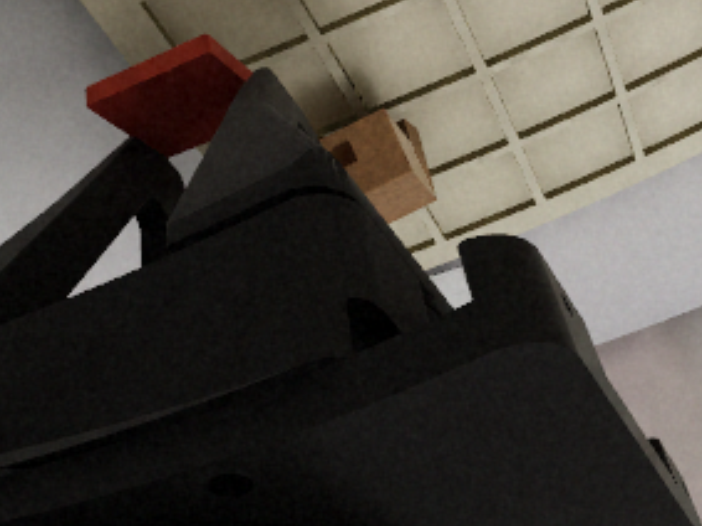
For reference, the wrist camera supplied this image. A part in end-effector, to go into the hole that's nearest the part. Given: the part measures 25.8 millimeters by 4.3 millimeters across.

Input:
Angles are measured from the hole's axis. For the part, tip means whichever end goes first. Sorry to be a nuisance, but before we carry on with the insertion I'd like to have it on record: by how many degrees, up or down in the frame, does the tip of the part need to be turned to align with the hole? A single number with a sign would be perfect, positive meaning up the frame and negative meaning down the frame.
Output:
+4°

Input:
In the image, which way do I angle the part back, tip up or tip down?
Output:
Tip up

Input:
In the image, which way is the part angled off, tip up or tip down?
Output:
Tip down

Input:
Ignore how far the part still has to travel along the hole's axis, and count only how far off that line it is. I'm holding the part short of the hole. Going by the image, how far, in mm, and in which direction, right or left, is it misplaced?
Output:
5.1 mm, left

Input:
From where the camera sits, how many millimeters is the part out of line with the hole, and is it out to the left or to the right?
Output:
5.1 mm, to the left

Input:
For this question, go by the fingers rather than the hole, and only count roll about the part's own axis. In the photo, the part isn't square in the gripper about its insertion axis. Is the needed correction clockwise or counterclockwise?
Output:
Counterclockwise

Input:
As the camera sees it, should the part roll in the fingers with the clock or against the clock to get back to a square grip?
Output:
against the clock

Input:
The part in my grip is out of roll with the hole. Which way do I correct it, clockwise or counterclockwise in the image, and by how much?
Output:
Counterclockwise, by 7°.

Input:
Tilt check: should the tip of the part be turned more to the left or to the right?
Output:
left

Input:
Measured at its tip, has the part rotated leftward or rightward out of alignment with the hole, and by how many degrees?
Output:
Rightward, 7°

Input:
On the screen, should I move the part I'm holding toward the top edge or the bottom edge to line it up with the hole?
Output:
bottom

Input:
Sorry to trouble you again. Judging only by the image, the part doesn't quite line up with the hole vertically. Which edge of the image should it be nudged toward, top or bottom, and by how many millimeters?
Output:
Bottom, 2.4 mm
